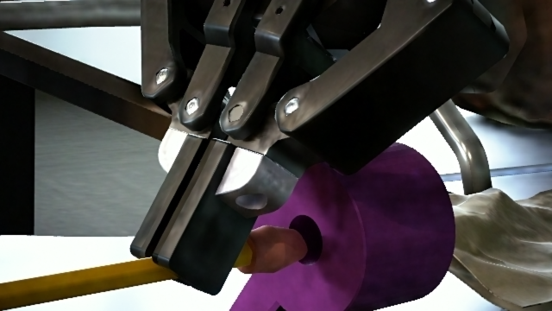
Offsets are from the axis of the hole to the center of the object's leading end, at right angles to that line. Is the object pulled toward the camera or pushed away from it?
pulled
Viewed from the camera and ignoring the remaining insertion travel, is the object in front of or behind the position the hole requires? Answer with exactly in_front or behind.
in_front
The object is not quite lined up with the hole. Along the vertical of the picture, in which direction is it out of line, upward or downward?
Downward
